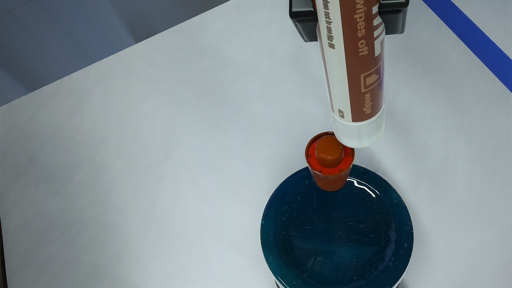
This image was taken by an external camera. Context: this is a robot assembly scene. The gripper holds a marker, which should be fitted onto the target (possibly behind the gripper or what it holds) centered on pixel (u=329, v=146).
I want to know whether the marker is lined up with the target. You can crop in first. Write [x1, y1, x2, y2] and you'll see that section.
[310, 50, 450, 190]
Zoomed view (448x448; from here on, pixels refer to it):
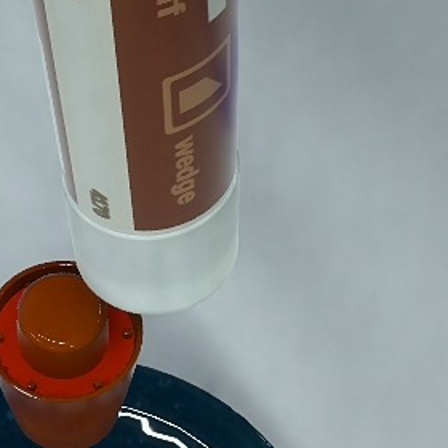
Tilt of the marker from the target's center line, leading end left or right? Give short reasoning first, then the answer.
Leading end at (155, 247)
30 mm back along its center line: (141, 82)
If it were straight, that would be at (168, 92)
The difference has a component of 27.0 px left
At about 10.86 px/mm, that's 27.0 / 10.86 = 2.5 mm
Its rear end leans asin(2.5 / 30) = 5° that way, so its leading end points right
Answer: Right
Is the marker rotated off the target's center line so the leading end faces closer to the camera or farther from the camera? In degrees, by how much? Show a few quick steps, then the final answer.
If it were straight, the marker would be seen about 29° from end-on
It's seen about 32° from end-on
Its rear end leans 32 - 29 = 3° farther from the camera, so its leading end points closer to the camera
Answer: 3° closer
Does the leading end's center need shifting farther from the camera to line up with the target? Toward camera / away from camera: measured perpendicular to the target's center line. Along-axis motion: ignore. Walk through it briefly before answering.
Leading end at (155, 247), target at (61, 308)
Gap along the axis ≈ 3.4 mm
Pushed straight on, it lands at (154, 261)
Its miss has a component of 49.0 px farther from the camera
Scale that way ≈ 7.62 px/mm
Offset = 49.0 / 7.62 = 6.4 mm
Answer: No
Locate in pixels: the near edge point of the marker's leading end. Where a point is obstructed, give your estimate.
(154, 316)
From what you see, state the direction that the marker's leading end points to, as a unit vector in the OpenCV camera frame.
[0.25, 0.49, 0.84]
